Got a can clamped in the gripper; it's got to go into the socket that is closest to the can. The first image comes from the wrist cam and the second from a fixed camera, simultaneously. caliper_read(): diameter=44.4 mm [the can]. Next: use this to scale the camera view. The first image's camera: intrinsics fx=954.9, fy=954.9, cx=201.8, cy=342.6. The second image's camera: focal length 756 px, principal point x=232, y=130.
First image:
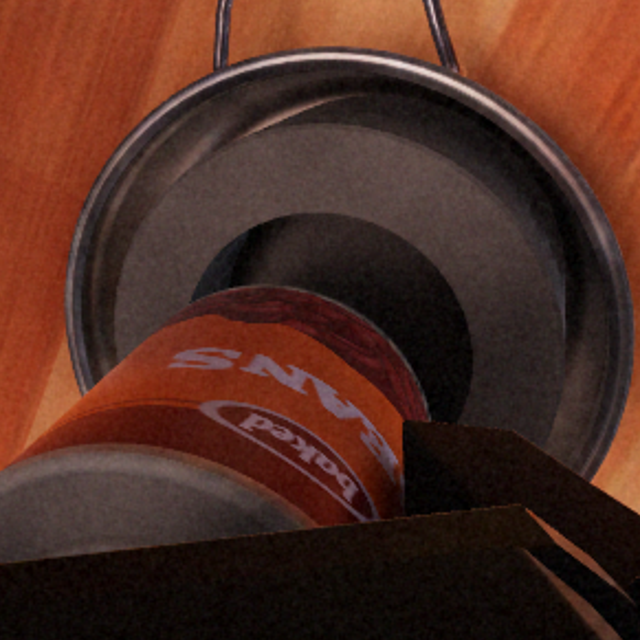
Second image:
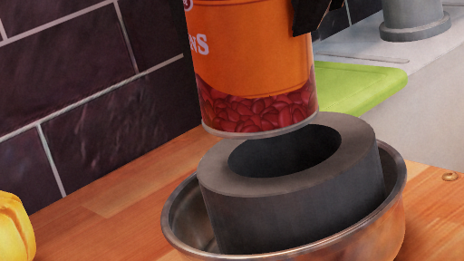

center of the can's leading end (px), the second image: x=260, y=116
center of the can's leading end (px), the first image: x=272, y=435
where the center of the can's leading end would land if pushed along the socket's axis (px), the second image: x=270, y=156
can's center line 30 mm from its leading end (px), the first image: x=224, y=531
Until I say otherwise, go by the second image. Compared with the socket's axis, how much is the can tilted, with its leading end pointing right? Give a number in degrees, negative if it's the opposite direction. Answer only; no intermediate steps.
-6.1
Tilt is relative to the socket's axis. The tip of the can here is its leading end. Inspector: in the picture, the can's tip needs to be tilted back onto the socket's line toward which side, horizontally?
Right
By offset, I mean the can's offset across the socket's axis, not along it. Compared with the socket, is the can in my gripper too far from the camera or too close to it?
It's too close to the camera.
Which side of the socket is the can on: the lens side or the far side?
the lens side
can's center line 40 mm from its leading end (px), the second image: x=246, y=12
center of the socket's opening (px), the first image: x=321, y=356
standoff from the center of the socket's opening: 17.2 mm
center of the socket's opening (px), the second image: x=283, y=149
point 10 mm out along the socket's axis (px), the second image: x=278, y=126
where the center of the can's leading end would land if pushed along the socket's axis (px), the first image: x=302, y=391
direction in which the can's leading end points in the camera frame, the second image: [0.14, 0.92, 0.37]
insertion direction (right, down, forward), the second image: [0.24, 0.90, 0.37]
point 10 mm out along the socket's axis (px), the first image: x=305, y=379
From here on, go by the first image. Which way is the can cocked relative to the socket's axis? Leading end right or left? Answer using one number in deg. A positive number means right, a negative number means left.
-4.9
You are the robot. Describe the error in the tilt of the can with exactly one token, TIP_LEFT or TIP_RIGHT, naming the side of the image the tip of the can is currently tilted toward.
TIP_LEFT
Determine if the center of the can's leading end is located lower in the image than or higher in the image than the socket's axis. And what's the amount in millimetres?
lower, 6.2 mm
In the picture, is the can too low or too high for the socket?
It's too low in the picture.
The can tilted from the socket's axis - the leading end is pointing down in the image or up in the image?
down
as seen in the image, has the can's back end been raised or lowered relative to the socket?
it's been raised.
